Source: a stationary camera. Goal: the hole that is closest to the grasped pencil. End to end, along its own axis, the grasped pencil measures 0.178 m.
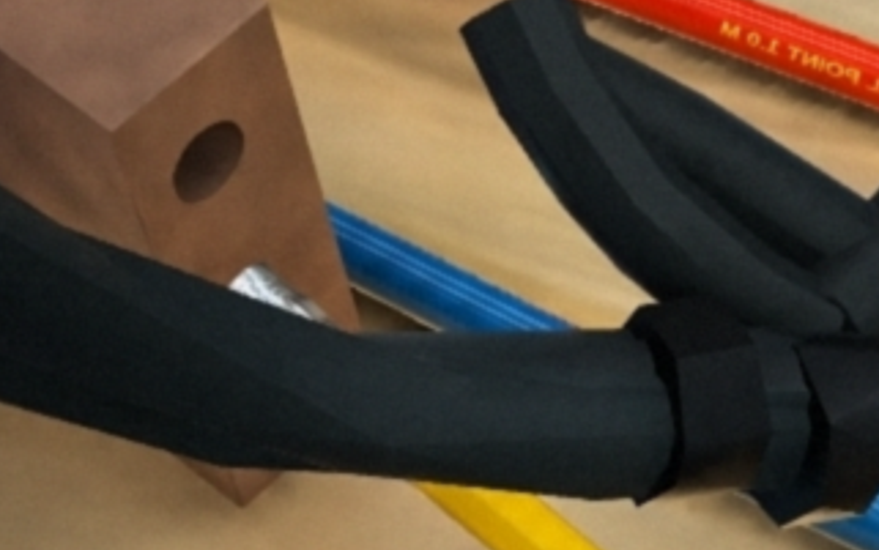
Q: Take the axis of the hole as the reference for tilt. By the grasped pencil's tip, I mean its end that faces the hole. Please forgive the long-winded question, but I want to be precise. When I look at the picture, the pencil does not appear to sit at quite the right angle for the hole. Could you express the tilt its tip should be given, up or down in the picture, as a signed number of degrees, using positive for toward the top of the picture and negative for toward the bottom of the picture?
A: -3°
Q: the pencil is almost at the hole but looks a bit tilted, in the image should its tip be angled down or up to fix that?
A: its tip should be angled down.
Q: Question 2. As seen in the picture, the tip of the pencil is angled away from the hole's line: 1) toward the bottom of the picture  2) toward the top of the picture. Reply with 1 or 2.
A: 2
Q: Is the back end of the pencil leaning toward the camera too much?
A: No
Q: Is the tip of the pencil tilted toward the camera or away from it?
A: toward
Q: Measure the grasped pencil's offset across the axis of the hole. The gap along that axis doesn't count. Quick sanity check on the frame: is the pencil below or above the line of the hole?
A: Below
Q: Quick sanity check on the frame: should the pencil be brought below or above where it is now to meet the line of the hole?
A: Above
